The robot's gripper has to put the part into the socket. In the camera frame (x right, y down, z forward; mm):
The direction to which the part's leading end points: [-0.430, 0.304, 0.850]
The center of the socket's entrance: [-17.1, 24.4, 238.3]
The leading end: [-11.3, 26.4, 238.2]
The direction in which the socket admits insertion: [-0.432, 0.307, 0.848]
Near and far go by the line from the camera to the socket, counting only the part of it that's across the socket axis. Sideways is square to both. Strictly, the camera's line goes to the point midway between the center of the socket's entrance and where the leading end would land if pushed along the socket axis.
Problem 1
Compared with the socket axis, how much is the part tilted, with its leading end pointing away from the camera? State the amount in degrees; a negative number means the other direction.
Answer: 0
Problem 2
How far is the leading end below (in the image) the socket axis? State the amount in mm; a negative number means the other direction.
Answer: 4.6
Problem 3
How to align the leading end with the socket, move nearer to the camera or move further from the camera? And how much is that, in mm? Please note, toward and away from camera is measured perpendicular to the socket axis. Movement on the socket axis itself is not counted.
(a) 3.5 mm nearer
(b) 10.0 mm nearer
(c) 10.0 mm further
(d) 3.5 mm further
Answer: a
